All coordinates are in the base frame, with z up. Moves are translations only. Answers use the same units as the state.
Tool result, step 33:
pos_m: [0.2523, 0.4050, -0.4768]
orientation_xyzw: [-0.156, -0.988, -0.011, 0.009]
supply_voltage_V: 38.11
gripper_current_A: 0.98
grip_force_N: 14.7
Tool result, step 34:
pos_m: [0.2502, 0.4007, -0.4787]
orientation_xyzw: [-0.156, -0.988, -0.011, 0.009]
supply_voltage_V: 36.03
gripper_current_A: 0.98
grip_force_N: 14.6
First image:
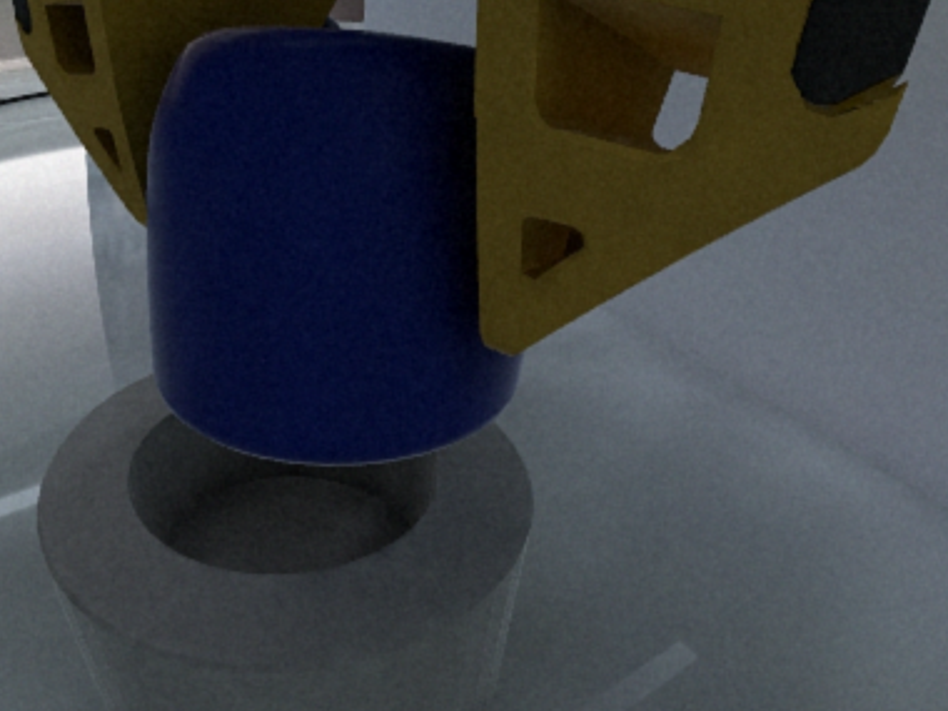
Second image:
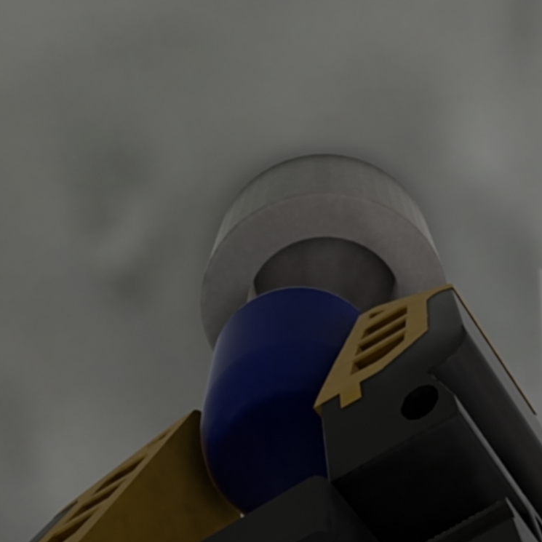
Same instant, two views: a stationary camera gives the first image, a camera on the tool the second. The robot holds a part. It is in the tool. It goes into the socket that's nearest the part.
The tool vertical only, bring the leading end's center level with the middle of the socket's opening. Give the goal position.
[0.2502, 0.4007, -0.4954]
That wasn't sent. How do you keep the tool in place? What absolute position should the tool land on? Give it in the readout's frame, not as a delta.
[0.2502, 0.4007, -0.4787]
